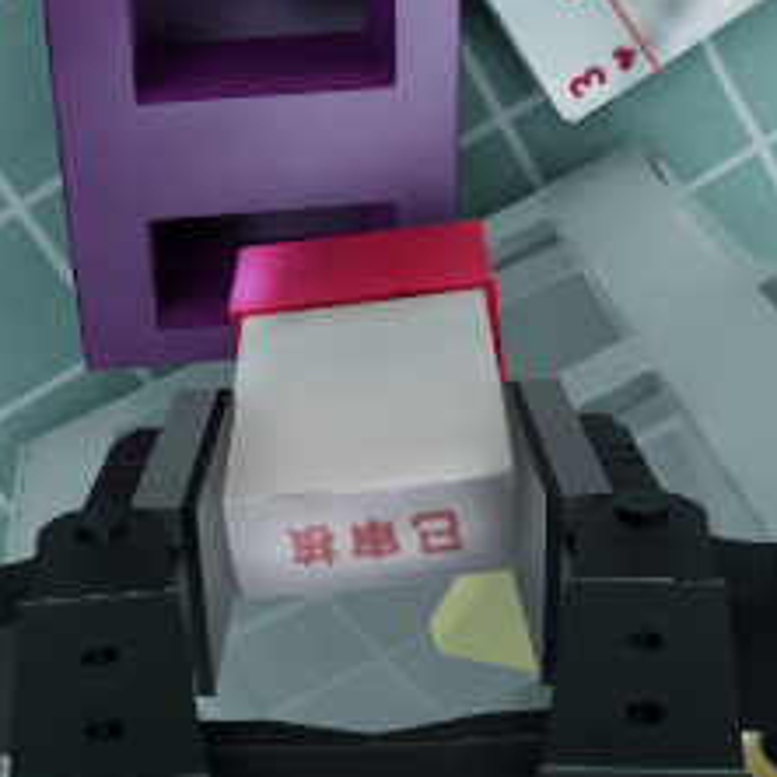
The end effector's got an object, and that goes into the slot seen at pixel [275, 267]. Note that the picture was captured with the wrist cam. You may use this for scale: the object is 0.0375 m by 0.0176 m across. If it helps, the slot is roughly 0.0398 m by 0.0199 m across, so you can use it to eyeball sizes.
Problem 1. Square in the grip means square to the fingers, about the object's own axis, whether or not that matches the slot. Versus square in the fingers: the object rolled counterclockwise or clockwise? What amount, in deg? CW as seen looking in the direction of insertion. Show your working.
Across its leading end, its midline runs from (248, 297) to (486, 268)
Square in the fingers, that would run from (247, 286) to (487, 278)
So it's rolled about 6° counterclockwise
=> Counterclockwise, 6°
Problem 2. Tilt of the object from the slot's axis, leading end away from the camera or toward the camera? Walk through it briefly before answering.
Leading end at (367, 283)
50 mm back along its center line: (372, 468)
If it were straight, that would be at (431, 468)
The difference has a component of 13.0 px toward the camera
At about 6.48 px/mm, that's 13.0 / 6.48 = 2.0 mm
Its tail end leans asin(2.0 / 50) = 2° that way, so its leading end points away from the camera
=> Away
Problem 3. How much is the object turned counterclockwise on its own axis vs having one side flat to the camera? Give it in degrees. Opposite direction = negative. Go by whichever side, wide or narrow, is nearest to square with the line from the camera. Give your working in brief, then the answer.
Across its leading end, its midline runs from (248, 297) to (486, 268)
Square to the camera, that would run from (247, 285) to (487, 279)
So it's rolled about 6° counterclockwise
=> +6
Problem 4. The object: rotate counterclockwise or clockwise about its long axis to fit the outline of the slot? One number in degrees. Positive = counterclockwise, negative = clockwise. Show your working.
Across its leading end, its midline runs from (248, 297) to (486, 268)
Matched to the slot, that would run from (247, 285) to (487, 280)
So it's rolled about 7° counterclockwise
=> -7
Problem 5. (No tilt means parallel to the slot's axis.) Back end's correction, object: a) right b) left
a
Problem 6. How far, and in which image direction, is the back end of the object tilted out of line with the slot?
8° to the left
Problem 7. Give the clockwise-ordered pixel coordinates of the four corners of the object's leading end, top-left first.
(239, 247), (481, 217), (491, 317), (258, 345)
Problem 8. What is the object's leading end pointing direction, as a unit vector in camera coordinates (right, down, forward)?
[-0.03, -0.39, 0.92]
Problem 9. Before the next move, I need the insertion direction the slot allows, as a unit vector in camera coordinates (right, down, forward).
[-0.17, -0.39, 0.91]
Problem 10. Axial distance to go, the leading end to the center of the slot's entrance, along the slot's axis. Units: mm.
7.9 mm
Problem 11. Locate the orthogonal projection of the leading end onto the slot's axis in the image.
(279, 289)
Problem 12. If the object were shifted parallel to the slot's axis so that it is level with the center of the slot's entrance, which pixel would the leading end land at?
(359, 260)
